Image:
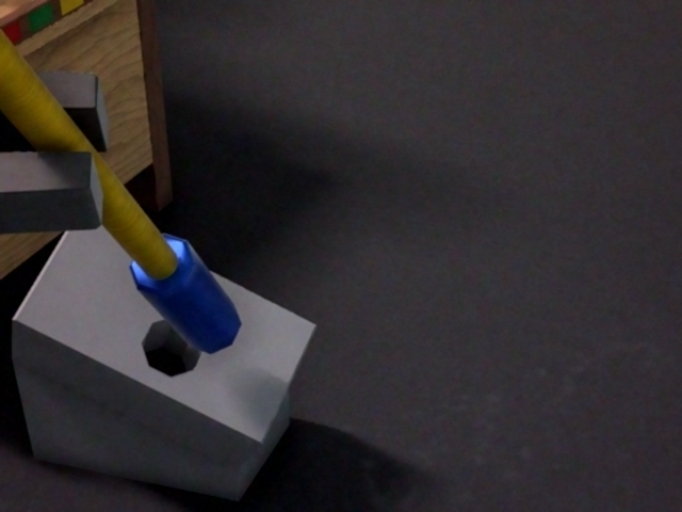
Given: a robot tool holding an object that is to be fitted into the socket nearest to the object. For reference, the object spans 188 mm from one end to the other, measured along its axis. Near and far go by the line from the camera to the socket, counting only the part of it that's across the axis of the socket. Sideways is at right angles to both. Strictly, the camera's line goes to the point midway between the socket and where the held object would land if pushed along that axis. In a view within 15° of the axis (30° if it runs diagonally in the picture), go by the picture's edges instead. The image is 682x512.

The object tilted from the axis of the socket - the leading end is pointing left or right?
right
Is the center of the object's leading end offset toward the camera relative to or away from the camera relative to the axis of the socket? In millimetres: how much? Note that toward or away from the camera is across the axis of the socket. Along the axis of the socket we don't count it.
away, 4.0 mm
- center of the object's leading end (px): x=213, y=327
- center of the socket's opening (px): x=173, y=346
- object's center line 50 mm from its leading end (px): x=148, y=248
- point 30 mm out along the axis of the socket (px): x=189, y=310
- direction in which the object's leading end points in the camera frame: [0.18, 0.39, 0.90]
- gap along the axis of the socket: 15.8 mm
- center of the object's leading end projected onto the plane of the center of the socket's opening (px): x=204, y=345
